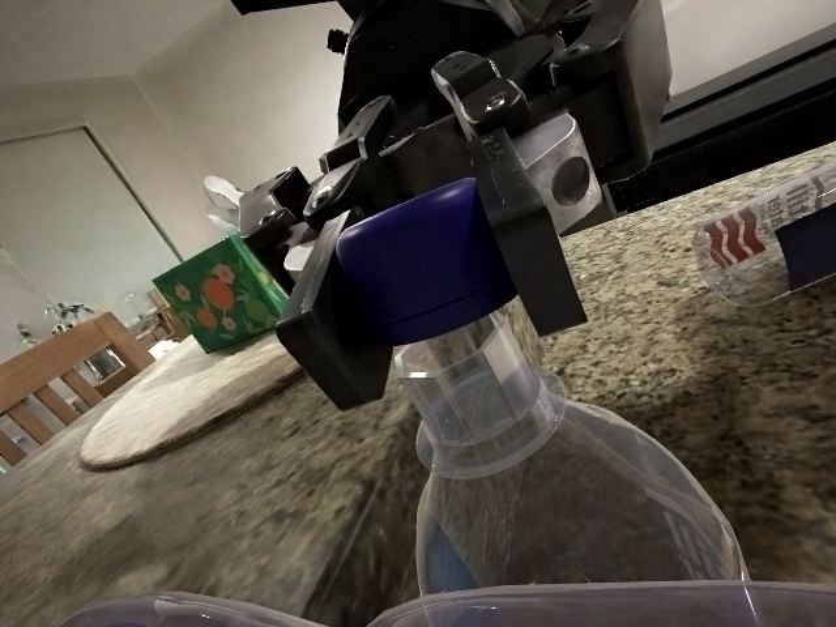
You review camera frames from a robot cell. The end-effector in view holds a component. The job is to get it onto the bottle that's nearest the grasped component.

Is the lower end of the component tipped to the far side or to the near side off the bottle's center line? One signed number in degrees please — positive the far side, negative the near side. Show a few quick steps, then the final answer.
If it were straight, the component would be seen about 70° from end-on
It's seen about 77° from end-on
Its tail end leans 77 - 70 = 7° to the far side, so its lower end points to the near side
Answer: -7

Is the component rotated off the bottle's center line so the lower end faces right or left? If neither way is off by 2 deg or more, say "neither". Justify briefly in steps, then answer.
Lower end at [449, 310]
20 mm back along its center line: [407, 207]
If it were straight, that would be at [397, 212]
The difference has a component of 11.3 px right
At about 5.81 px/mm, that's 11.3 / 5.81 = 1.9 mm
Its tail end leans asin(1.9 / 20) = 5° that way, so its lower end points left
Answer: left

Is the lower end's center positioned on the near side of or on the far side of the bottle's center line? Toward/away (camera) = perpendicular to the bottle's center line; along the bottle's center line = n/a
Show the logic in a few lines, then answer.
Lower end at [449, 310], bottle at [447, 340]
Gap along the axis ≈ 5.7 mm
Pushed straight on, it lands at [462, 335]
Its miss has a component of 3.2 px to the near side
Scale that way ≈ 2.13 px/mm
Offset = 3.2 / 2.13 = 1.5 mm
Answer: near side
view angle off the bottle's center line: 66 deg
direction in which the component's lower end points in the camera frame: [0.38, 0.90, 0.20]
